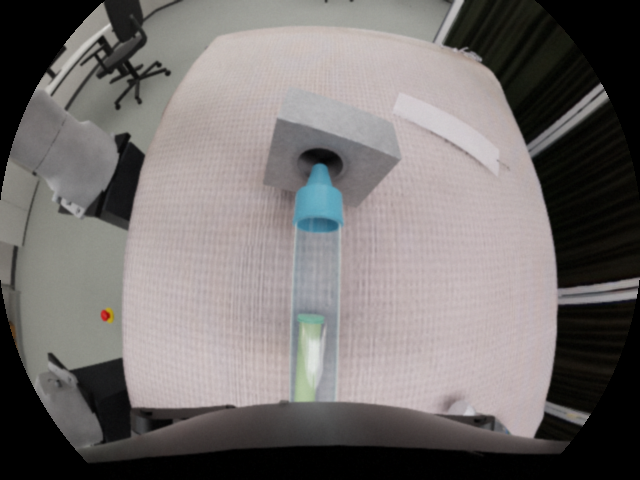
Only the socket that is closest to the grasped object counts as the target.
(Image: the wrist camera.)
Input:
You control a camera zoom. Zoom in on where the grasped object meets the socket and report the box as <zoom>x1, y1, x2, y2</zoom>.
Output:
<zoom>220, 120, 420, 320</zoom>
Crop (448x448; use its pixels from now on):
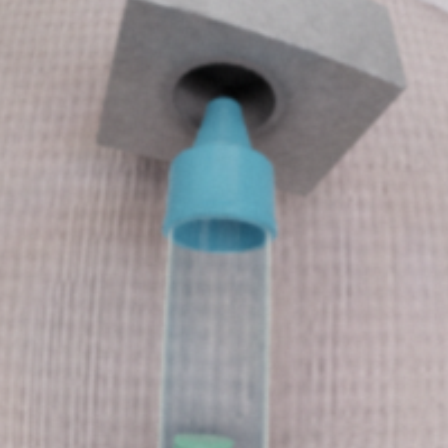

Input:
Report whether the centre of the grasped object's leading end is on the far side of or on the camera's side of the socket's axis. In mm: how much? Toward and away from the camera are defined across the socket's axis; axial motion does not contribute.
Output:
far side, 0.4 mm

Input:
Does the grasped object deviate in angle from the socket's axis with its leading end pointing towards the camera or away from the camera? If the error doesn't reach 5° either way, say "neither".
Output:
towards

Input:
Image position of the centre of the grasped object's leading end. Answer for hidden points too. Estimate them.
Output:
(224, 105)

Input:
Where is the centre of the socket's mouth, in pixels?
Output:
(223, 101)

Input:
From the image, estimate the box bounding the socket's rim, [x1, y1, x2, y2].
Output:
[172, 63, 275, 133]

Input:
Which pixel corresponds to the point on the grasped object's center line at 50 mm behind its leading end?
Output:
(219, 243)

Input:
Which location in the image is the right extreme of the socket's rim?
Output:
(275, 106)

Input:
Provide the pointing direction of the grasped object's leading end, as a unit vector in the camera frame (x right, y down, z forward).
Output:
[0.03, -0.96, 0.28]

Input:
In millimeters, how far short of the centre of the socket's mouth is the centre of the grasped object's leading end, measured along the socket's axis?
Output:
1.7 mm

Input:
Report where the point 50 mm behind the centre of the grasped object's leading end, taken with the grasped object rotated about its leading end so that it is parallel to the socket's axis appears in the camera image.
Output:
(211, 233)

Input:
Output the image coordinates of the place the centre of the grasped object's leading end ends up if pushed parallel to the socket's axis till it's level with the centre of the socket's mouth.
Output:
(224, 102)
